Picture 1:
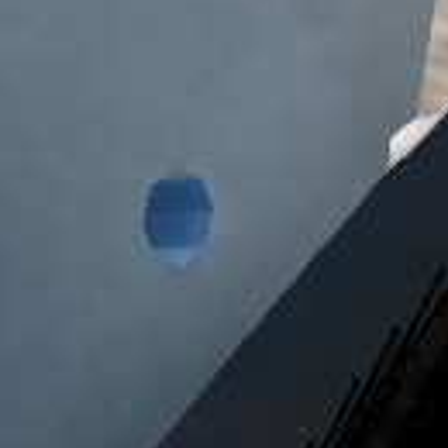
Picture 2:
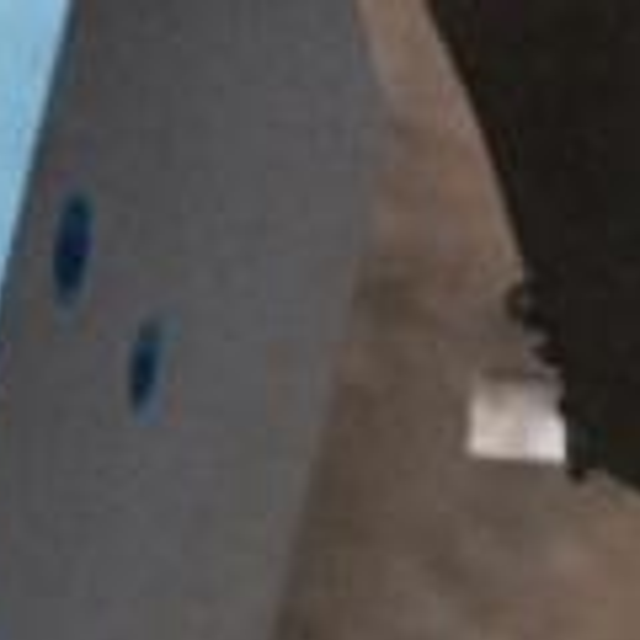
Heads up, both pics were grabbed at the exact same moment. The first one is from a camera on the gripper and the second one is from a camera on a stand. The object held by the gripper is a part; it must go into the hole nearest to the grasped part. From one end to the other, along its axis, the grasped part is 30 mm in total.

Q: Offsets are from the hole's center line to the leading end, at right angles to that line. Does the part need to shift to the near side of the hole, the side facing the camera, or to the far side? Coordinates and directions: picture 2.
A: near
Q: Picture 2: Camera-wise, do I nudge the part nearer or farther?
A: nearer
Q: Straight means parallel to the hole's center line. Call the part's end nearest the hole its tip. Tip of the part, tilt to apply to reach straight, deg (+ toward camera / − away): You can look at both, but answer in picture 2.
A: -6°
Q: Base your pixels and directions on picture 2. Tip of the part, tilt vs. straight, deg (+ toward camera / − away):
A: 6°
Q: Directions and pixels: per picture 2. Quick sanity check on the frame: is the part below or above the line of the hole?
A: Above
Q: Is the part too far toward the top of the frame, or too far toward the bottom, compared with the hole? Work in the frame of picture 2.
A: Too far toward the top
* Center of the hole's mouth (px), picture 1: (179, 217)
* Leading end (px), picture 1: (413, 166)
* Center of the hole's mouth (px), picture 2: (145, 361)
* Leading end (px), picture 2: (470, 409)
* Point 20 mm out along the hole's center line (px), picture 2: (524, 436)
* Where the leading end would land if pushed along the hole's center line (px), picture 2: (157, 348)
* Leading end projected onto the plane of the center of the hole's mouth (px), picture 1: (170, 179)
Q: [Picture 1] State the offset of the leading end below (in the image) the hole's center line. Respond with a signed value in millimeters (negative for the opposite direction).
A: -2
